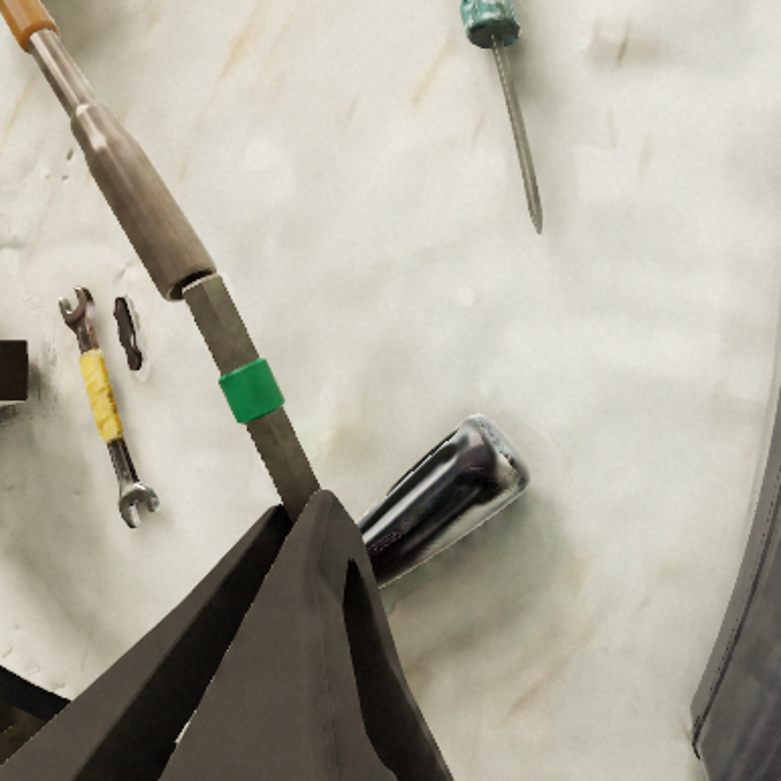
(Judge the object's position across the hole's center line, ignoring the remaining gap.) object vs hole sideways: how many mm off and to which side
2 mm, right
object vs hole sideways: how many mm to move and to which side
2 mm, left
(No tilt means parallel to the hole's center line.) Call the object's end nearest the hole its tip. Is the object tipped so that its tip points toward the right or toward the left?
Its tip points toward the right.
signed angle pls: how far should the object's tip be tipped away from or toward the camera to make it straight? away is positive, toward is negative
+14°
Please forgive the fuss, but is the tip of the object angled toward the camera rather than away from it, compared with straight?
Yes
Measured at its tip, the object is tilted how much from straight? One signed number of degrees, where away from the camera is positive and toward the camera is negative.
-14°
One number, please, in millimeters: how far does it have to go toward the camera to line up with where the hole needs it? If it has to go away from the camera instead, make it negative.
-2 mm
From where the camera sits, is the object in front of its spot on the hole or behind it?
in front
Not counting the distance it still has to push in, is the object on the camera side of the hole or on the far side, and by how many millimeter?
On the camera side, 2 mm.
